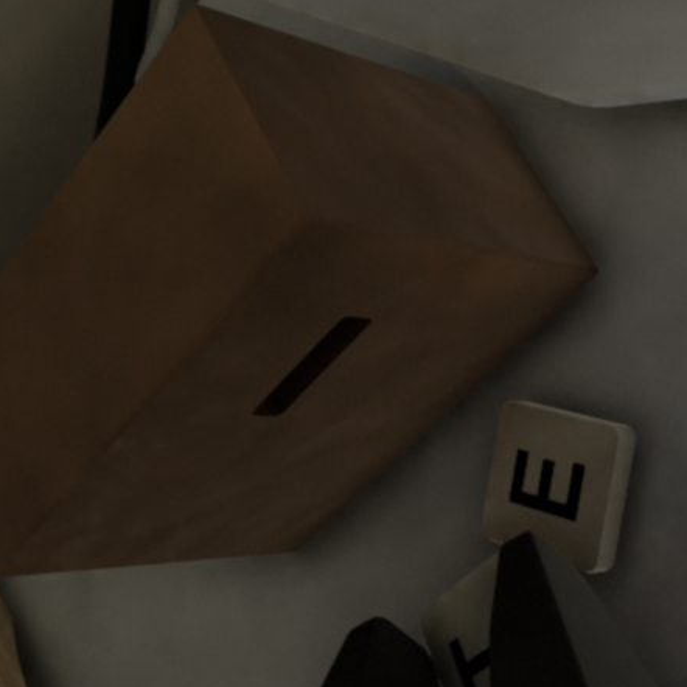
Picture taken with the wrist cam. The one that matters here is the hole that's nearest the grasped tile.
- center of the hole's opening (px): (310, 368)
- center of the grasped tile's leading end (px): (473, 577)
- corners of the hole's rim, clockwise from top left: (343, 316), (374, 319), (279, 416), (248, 415)
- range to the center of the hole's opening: 15.7 cm
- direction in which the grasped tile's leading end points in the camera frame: [-0.31, -0.84, 0.45]
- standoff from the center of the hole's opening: 30.8 mm
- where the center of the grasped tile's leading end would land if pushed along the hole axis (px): (363, 365)
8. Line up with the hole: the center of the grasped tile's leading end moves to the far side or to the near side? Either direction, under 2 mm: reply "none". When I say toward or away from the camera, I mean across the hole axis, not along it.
near side
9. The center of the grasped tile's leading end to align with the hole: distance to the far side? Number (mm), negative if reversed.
-6.1
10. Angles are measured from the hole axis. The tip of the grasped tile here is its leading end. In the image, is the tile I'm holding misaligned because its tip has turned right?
Yes
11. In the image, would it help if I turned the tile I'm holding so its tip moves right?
No
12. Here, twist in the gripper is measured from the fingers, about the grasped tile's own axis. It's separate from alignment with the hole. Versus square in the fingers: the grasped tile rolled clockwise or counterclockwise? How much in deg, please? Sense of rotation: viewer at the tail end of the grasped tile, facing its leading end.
counterclockwise, 18°
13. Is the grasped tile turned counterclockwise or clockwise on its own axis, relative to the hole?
counterclockwise
